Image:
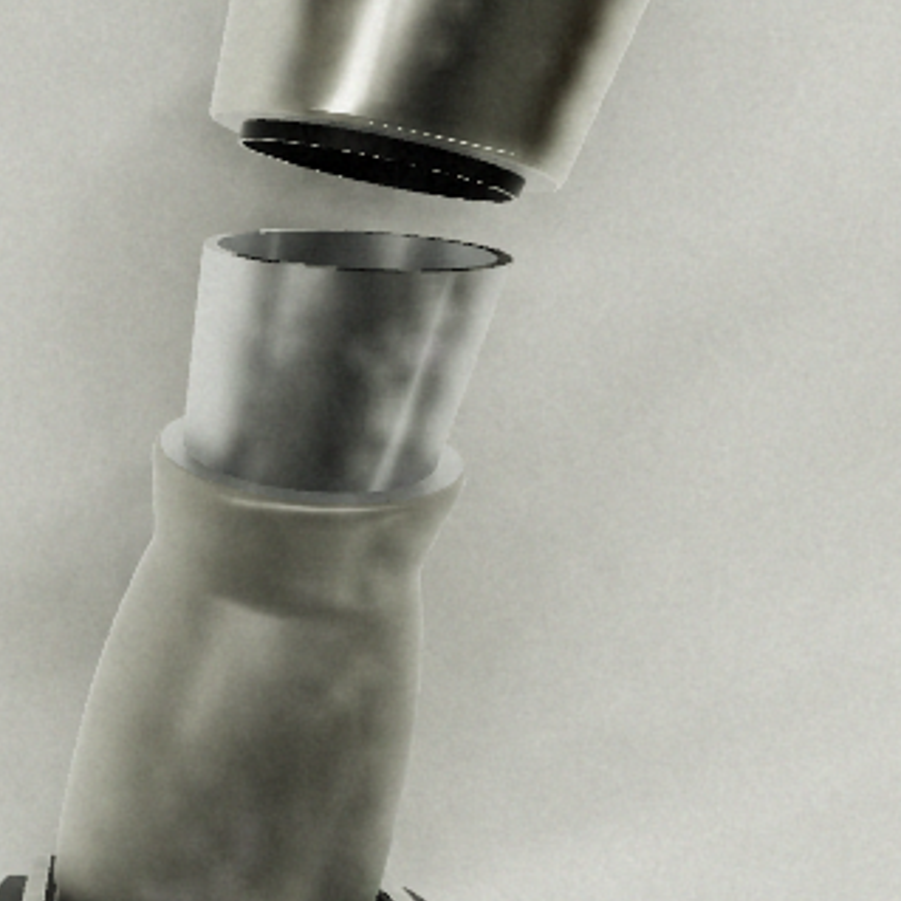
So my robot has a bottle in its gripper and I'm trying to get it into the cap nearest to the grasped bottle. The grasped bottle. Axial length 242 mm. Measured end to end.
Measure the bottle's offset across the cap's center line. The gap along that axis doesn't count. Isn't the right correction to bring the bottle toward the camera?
No
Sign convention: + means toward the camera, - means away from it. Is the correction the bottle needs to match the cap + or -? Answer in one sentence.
The correction is -.
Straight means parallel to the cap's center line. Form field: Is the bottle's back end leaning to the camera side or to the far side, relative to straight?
The back end leans 5.9° to the far side.
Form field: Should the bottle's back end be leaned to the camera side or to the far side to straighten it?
The back end should be leaned 5.9° to the camera side.
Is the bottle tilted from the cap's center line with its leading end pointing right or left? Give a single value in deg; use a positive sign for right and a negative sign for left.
-6.7
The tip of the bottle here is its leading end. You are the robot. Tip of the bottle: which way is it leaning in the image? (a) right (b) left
b
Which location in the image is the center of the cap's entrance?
[374, 172]
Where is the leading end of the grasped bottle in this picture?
[353, 247]
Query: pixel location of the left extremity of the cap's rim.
[242, 144]
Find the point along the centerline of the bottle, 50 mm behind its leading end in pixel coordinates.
[256, 665]
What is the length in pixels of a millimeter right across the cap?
8.1
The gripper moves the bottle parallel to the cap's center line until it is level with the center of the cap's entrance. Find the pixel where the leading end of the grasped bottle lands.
[383, 151]
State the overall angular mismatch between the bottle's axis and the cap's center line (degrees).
8.9°
